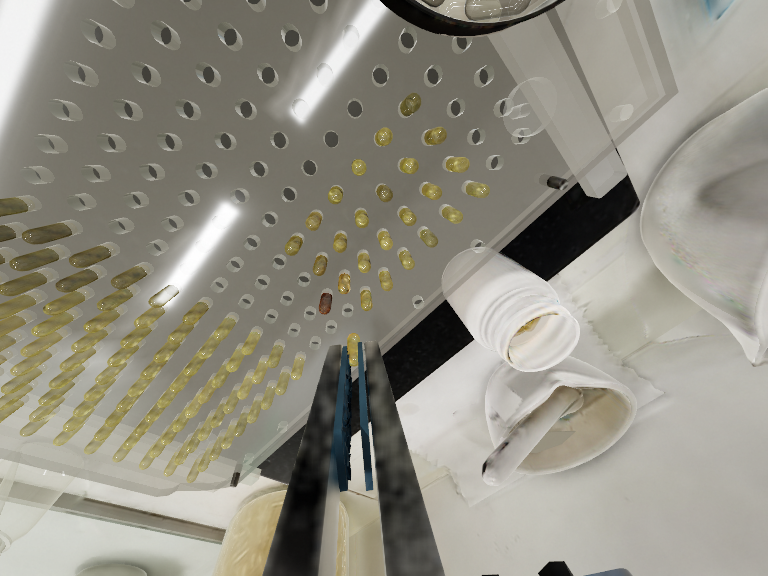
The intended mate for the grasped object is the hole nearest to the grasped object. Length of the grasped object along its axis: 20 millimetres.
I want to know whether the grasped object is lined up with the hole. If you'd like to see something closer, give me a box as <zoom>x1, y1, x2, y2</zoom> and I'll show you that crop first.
<zoom>290, 280, 400, 390</zoom>
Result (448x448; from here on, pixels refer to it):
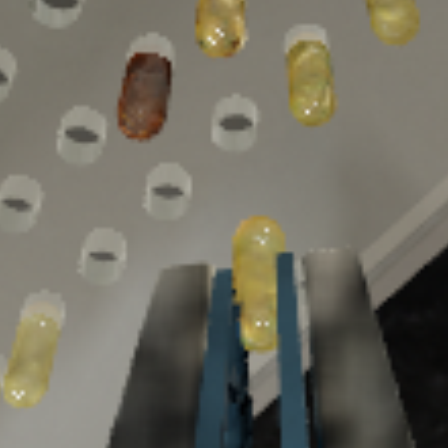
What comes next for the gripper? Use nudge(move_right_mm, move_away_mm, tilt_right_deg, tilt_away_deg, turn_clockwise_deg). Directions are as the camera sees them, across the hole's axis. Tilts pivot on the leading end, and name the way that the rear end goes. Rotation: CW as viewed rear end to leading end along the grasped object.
nudge(-2.9, 3.7, -1, -1, 0)
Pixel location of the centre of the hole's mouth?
(235, 133)
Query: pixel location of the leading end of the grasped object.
(258, 225)
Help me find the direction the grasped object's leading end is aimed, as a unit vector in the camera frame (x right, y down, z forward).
[-0.13, -0.46, 0.88]
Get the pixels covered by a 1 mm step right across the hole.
7.1
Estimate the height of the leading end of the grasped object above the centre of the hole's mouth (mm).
26.1 mm
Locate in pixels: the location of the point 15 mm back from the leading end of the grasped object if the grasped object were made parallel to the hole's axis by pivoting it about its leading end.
(260, 312)
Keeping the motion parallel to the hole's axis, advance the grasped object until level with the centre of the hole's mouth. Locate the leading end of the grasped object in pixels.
(256, 111)
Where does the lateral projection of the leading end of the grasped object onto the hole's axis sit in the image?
(233, 250)
